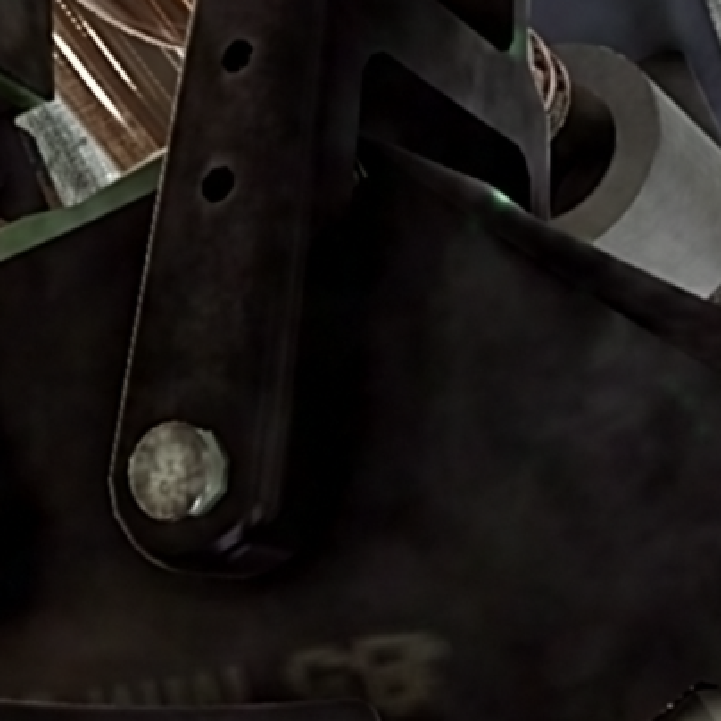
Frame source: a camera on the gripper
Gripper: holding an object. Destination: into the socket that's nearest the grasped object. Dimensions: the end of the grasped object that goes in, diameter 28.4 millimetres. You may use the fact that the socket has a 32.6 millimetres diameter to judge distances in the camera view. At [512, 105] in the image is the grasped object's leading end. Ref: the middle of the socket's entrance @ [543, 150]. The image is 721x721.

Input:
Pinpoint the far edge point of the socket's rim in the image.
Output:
[497, 113]
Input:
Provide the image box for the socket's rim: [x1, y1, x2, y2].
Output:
[475, 81, 615, 222]
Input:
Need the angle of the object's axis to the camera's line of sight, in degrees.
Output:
33°
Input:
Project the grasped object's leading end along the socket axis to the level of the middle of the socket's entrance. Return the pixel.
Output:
[553, 138]
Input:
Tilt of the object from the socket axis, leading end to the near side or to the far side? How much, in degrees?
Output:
far side, 6°
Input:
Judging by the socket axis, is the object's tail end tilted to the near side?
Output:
yes
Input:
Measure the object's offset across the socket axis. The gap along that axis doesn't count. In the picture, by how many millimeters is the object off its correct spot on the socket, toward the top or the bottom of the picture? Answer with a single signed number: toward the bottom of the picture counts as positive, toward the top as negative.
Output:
-3.3 mm
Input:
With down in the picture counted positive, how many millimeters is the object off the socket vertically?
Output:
-3.3 mm
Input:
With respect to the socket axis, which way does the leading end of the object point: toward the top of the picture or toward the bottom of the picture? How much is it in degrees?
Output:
up, 1°
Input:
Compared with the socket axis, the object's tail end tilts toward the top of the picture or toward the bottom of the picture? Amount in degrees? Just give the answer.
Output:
down, 1°
